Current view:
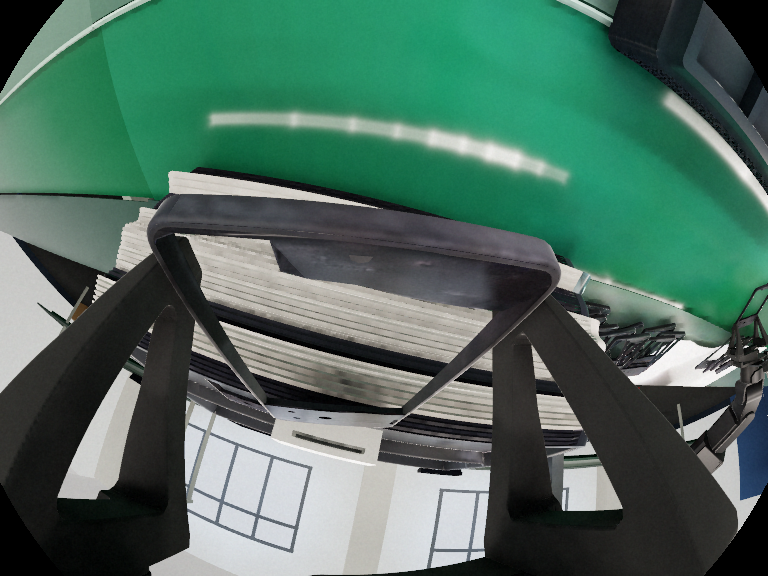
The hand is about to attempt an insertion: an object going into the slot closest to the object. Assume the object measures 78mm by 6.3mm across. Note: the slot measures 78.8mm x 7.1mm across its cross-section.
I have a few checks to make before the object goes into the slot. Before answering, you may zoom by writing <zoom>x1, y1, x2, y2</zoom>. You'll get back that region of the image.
<zoom>170, 166, 580, 576</zoom>
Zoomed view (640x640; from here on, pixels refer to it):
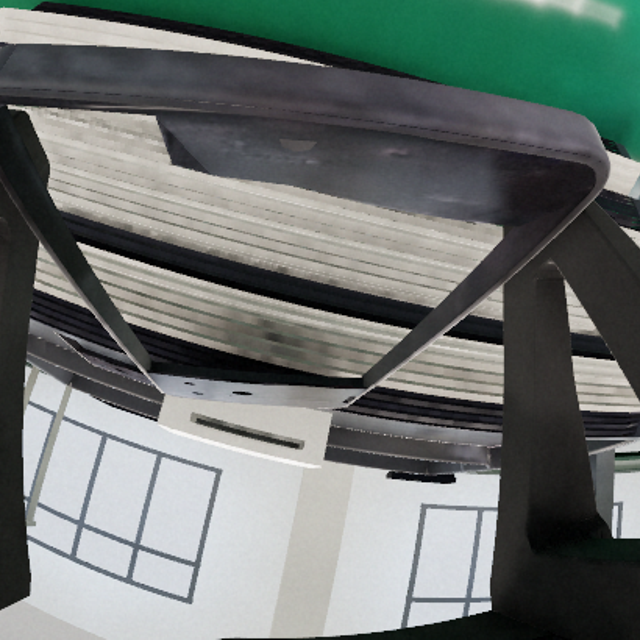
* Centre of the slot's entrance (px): (246, 432)
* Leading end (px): (254, 398)
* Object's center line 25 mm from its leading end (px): (255, 387)
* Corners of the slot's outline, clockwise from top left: (191, 411), (305, 440), (303, 450), (189, 421)
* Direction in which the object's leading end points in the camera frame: [-0.18, 0.57, 0.80]
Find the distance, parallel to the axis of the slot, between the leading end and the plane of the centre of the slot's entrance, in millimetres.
Unclear when looking along the axis: about 116 to 149 mm. A side view would help.
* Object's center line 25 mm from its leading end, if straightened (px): (255, 387)
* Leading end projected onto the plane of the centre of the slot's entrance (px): (250, 426)
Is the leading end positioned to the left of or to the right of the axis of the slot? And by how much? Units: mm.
Right, 3 mm
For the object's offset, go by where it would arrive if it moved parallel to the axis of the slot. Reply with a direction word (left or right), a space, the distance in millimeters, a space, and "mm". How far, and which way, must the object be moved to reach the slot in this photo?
left 3 mm
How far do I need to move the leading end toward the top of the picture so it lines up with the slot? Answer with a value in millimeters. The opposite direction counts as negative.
-4
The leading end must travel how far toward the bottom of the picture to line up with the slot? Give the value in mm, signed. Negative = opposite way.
4
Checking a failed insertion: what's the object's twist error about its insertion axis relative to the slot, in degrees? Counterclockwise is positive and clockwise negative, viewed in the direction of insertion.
10.6°
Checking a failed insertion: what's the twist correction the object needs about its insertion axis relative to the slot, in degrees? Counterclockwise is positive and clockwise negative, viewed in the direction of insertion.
-10.6°
